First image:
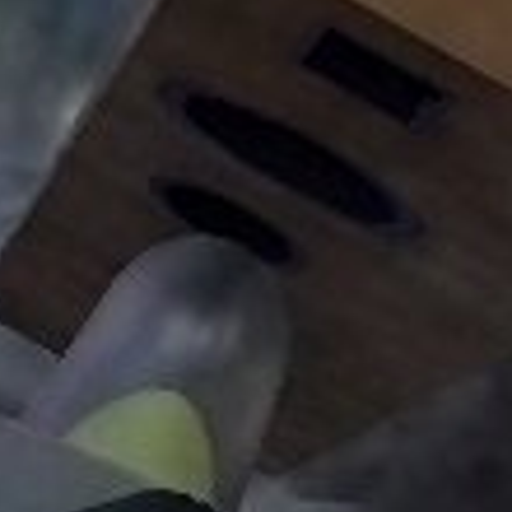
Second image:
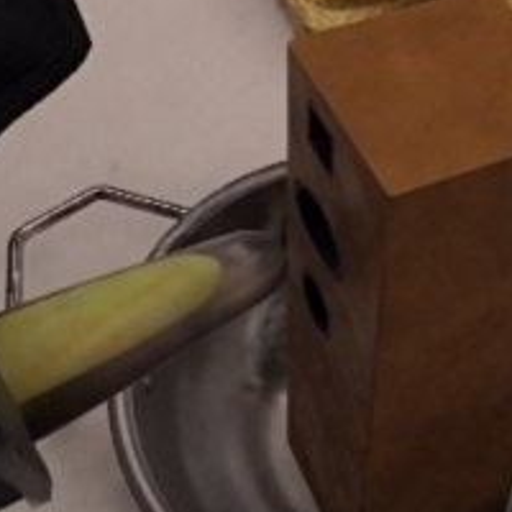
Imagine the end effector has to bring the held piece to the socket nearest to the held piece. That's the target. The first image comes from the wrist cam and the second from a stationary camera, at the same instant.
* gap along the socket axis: 5 mm
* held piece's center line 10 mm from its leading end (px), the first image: (157, 402)
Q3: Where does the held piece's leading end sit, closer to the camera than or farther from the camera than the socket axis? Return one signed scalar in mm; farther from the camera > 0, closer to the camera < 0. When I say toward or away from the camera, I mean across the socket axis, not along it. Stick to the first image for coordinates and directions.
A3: 2
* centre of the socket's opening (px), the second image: (317, 228)
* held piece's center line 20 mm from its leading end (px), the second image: (150, 309)
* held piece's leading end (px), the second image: (285, 249)
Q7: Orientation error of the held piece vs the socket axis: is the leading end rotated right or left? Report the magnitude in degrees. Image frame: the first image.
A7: 1° left
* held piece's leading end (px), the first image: (243, 243)
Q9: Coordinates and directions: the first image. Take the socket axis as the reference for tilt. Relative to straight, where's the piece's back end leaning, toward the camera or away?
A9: It's leaning away from the camera.
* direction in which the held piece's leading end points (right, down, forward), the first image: [0.47, -0.88, 0.01]
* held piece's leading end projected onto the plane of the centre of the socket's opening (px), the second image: (317, 238)
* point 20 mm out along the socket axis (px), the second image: (179, 274)
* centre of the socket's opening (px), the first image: (291, 159)
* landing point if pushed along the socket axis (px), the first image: (284, 168)
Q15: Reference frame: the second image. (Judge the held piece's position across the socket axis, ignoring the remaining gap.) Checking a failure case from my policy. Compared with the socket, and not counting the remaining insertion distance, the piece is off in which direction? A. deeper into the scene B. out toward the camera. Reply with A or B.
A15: A
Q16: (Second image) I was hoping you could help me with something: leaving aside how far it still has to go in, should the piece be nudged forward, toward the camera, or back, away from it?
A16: forward
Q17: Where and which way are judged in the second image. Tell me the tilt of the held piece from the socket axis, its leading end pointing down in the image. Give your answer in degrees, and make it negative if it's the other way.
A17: -5
